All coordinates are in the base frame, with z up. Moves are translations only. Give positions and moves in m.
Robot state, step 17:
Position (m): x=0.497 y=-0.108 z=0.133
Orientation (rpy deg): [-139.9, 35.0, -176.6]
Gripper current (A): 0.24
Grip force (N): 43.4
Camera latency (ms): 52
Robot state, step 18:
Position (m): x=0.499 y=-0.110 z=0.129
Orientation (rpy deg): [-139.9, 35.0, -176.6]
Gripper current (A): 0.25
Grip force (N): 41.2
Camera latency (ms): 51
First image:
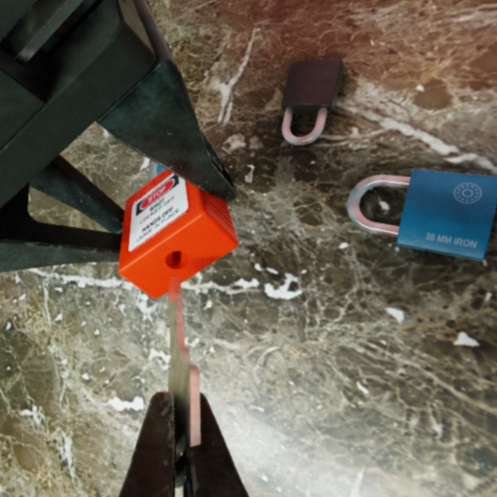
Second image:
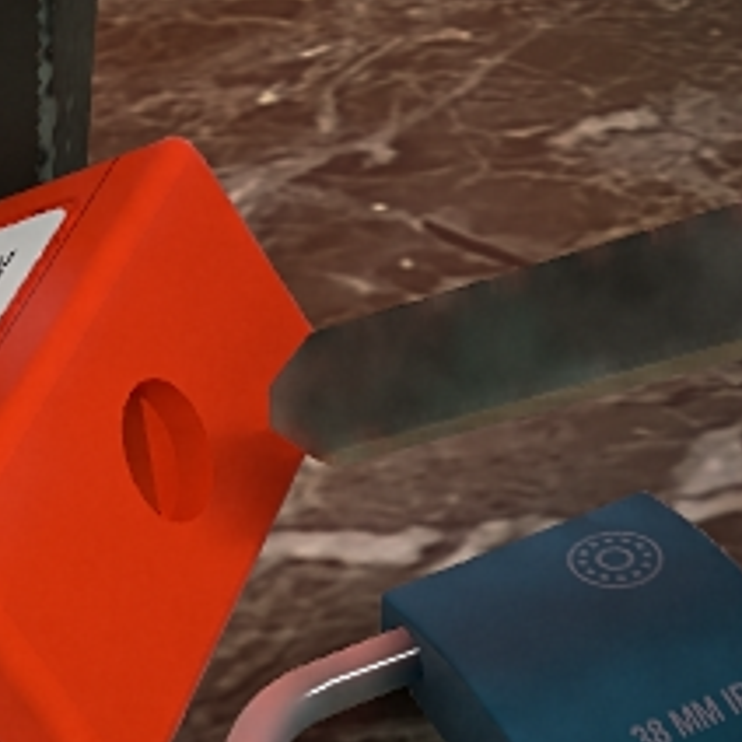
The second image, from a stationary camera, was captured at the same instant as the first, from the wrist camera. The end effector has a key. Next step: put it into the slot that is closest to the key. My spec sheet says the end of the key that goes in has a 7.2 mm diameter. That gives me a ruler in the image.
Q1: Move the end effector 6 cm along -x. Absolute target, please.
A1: x=0.439 y=-0.110 z=0.129

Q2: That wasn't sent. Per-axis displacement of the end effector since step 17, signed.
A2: x=0.002 y=-0.002 z=-0.004
